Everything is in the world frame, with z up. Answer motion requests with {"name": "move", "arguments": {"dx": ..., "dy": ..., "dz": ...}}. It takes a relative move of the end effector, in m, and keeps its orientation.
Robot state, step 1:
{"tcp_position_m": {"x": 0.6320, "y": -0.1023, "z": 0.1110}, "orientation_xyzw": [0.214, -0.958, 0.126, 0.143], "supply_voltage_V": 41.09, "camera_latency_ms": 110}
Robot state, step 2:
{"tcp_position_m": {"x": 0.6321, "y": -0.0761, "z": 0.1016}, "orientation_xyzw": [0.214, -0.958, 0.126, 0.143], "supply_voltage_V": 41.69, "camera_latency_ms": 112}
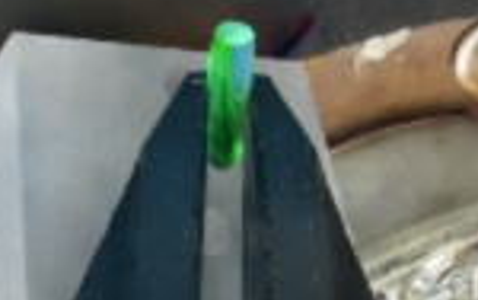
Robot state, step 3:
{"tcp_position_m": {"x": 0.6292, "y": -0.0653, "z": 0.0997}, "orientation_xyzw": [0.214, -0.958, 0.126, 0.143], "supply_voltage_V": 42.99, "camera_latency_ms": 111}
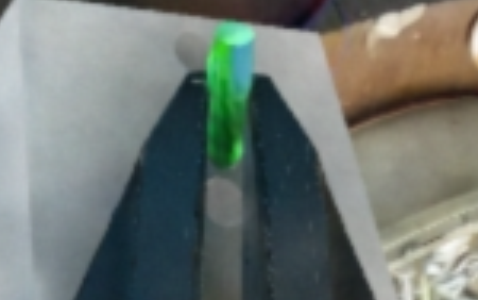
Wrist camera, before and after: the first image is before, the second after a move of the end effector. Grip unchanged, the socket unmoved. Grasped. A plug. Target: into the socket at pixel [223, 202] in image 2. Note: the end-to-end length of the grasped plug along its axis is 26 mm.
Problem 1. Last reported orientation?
[0.214, -0.958, 0.126, 0.143]

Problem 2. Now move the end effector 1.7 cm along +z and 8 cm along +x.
{"name": "move", "arguments": {"dx": 0.0800, "dy": 0.0000, "dz": 0.0170}}

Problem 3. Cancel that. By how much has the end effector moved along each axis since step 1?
{"x": -0.0028, "y": 0.0370, "z": -0.0113}
